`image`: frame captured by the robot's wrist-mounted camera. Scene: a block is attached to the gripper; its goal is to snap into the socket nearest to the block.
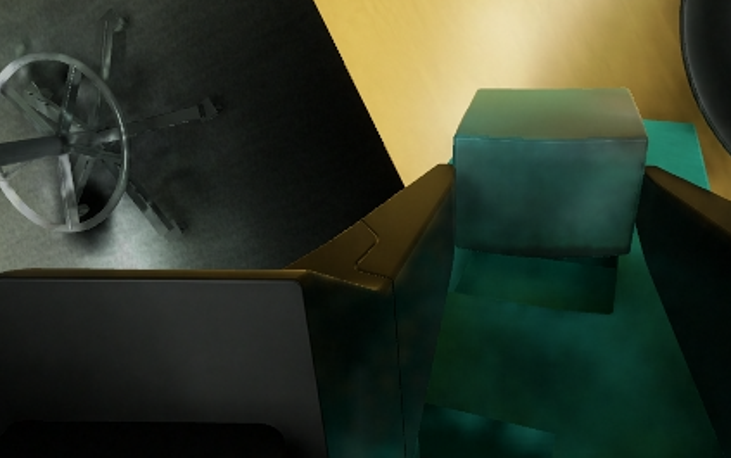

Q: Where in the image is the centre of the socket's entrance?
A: [531, 252]
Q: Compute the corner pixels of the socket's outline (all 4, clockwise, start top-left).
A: [471, 204], [620, 223], [615, 321], [426, 287]
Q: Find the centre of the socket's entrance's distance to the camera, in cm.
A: 14.4 cm
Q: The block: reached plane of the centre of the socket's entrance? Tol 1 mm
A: No
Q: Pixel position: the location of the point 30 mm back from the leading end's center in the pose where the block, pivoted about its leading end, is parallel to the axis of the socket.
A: [545, 108]
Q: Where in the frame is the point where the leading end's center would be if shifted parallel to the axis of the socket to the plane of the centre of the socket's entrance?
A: [542, 265]
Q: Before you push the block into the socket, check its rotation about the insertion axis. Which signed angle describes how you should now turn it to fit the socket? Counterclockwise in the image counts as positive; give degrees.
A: -8.9°
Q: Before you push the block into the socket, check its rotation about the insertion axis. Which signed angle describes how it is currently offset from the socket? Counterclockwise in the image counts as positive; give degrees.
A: +8.9°
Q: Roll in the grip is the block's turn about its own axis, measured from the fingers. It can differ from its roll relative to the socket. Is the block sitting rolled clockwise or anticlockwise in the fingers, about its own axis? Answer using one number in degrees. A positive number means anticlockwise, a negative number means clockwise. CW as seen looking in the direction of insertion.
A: -6.4
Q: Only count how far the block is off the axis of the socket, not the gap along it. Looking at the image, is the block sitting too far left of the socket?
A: No
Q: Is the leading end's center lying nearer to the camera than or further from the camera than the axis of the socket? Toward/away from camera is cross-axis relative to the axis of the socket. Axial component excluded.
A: Nearer
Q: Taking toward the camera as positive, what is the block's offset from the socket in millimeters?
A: 5.0 mm
